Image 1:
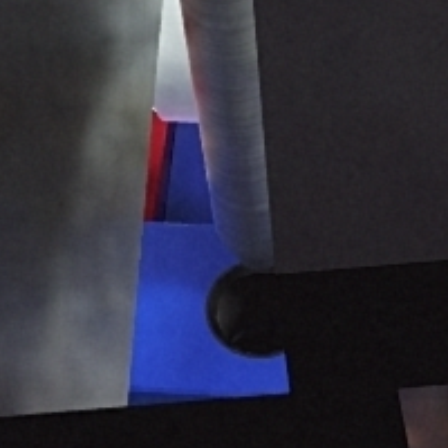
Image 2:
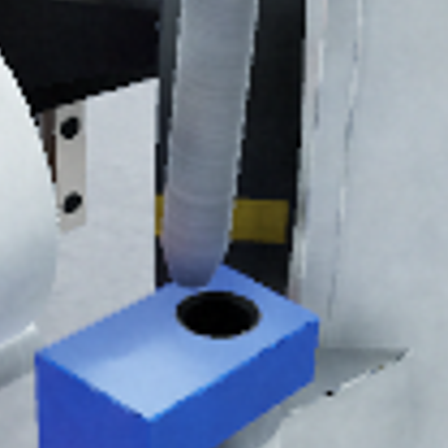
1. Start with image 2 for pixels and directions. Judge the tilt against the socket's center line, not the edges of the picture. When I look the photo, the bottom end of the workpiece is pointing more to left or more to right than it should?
left

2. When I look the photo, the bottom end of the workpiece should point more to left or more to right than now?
right

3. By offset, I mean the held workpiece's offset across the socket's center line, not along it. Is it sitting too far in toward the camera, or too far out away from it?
Too far out away from it

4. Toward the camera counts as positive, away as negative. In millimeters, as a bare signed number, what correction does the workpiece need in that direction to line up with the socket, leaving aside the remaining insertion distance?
3

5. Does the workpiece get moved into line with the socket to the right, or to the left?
right

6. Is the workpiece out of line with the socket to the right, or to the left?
left

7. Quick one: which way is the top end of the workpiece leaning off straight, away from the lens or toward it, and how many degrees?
Toward the lens, 2°
